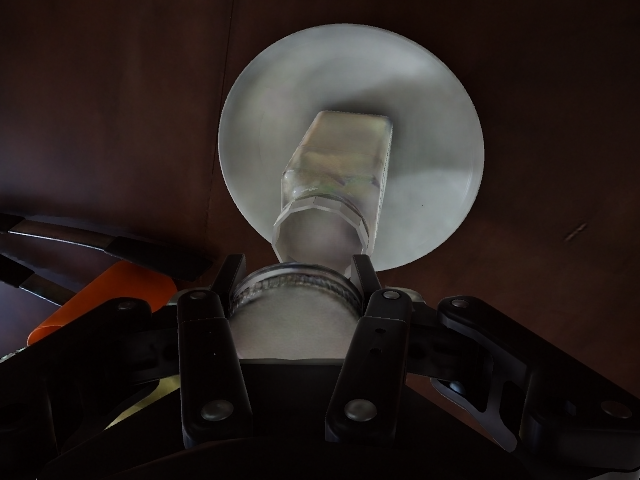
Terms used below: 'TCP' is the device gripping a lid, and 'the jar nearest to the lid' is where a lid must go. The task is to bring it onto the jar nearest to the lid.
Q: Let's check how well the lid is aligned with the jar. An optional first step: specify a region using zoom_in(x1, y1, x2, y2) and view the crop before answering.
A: zoom_in(170, 150, 420, 400)
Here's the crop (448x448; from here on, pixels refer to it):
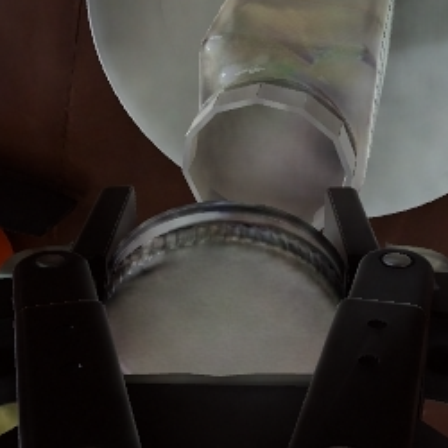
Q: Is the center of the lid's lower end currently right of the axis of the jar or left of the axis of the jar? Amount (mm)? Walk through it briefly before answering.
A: Leading end at (227, 295), jar at (265, 173)
Gap along the axis ≈ 40.4 mm
Pushed straight on, it lands at (269, 168)
Its miss has a component of 2.7 px right
Scale that way ≈ 4.54 px/mm
Offset = 2.7 / 4.54 = 0.6 mm
Answer: 0.6 mm right
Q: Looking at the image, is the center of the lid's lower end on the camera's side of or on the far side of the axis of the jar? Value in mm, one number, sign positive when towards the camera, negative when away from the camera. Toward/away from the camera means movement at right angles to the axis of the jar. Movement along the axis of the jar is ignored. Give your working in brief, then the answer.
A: Leading end at (227, 295), jar at (265, 173)
Gap along the axis ≈ 40.4 mm
Pushed straight on, it lands at (269, 168)
Its miss has a component of 6.2 px towards the camera
Scale that way ≈ 3.63 px/mm
Offset = 6.2 / 3.63 = 1.7 mm
Answer: 1.7
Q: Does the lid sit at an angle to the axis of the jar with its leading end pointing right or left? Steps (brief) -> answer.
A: Leading end at (227, 295)
10 mm back along its center line: (225, 336)
If it were straight, that would be at (214, 335)
The difference has a component of 11.0 px right
At about 5.86 px/mm, that's 11.0 / 5.86 = 1.9 mm
Its back end leans asin(1.9 / 10) = 11° that way, so its leading end points left
Answer: Left
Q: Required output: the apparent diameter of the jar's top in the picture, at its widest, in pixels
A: 172
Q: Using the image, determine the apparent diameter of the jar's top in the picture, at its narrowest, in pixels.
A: 137
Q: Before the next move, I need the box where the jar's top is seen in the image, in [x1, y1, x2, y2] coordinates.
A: [181, 99, 351, 240]
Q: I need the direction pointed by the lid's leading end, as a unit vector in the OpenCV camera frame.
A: [0.00, -0.57, 0.82]
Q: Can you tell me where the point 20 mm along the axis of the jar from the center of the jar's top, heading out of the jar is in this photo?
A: (246, 230)
